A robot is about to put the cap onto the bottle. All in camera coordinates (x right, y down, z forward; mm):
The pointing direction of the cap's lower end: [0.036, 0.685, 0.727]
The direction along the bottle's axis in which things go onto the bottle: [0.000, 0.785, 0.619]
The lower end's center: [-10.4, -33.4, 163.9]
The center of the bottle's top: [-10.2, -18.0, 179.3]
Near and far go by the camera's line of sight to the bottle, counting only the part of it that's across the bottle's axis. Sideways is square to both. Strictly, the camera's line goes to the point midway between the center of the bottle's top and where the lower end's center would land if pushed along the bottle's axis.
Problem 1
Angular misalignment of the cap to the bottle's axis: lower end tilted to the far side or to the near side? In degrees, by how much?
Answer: Far side, 8°

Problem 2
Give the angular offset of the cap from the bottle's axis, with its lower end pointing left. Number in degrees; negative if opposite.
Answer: -3

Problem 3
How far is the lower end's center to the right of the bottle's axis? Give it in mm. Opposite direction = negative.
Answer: -0.3

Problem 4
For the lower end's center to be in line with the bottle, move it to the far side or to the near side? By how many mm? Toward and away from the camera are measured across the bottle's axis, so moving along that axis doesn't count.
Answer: Far side, 2.5 mm
